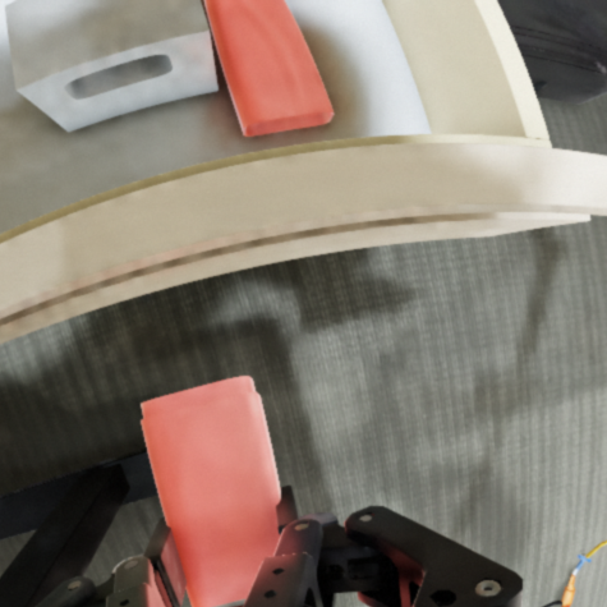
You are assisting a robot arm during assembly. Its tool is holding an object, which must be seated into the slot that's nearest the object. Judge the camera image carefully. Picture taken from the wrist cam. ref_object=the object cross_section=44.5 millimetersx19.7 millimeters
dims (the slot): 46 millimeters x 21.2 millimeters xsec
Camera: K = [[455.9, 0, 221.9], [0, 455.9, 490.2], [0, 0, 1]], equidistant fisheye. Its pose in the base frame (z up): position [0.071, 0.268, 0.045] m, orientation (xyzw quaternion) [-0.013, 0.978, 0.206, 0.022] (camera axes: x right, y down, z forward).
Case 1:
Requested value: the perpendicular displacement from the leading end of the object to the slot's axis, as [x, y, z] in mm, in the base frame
[5.8, 1.3, -24.2]
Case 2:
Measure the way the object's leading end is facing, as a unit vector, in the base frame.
[0.25, -0.92, -0.31]
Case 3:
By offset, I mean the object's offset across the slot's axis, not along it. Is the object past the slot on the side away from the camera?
No
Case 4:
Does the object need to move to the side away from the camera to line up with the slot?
Yes
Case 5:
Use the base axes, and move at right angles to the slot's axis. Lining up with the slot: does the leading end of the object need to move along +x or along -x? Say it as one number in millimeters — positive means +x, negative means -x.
+5.8
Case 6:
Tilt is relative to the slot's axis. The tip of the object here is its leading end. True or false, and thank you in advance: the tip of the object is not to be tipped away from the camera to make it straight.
True
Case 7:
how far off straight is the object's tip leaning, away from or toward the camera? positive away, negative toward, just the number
+18°
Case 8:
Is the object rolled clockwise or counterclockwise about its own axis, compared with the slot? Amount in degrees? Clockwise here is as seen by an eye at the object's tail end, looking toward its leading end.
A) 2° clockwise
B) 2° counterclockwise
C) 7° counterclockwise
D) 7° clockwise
C
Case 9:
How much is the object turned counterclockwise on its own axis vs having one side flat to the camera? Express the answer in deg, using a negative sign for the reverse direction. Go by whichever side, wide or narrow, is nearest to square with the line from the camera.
+15
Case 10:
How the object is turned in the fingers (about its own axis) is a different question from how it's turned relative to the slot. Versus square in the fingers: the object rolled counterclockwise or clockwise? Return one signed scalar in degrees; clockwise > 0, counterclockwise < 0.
-6
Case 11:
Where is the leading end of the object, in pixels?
[196, 390]
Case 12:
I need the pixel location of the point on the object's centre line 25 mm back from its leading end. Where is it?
[211, 456]
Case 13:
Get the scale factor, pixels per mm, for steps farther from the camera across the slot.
1.0
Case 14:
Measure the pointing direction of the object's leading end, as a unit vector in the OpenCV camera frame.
[-0.22, -0.97, -0.08]
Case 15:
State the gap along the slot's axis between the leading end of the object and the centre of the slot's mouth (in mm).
143.9
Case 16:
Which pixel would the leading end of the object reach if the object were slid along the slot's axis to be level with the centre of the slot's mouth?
[117, 47]
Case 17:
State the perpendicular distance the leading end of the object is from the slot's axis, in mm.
24.9
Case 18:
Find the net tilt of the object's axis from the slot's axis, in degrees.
18
